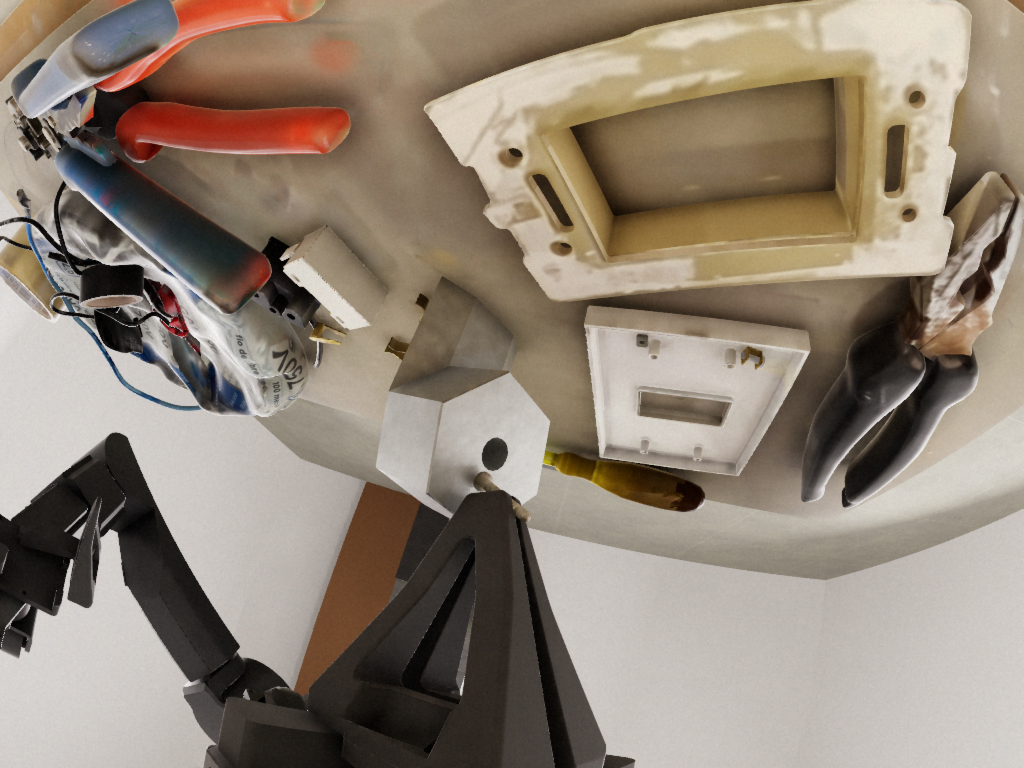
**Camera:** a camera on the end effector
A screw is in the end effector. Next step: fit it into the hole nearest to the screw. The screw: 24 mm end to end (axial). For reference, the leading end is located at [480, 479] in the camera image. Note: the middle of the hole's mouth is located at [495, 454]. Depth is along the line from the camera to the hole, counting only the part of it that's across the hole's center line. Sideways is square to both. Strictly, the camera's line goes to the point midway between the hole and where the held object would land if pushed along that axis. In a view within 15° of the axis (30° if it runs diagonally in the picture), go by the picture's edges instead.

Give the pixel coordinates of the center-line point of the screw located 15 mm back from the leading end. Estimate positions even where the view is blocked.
[508, 502]
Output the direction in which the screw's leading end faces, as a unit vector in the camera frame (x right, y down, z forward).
[-0.57, -0.28, 0.77]
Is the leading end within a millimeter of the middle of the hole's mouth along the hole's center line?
yes
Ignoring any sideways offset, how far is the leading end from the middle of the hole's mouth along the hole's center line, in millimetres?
1 mm
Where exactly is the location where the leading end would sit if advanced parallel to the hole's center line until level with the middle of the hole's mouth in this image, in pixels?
[478, 478]
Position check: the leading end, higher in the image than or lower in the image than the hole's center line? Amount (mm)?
9 mm lower
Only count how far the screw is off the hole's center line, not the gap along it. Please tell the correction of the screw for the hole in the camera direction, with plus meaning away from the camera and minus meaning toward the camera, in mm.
+3 mm
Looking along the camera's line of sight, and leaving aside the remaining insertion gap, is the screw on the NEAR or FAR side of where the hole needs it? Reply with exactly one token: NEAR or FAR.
NEAR
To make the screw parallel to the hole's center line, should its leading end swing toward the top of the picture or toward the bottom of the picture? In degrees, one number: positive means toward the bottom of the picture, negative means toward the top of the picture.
13.0
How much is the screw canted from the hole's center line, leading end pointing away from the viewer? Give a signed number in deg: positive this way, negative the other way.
1.1
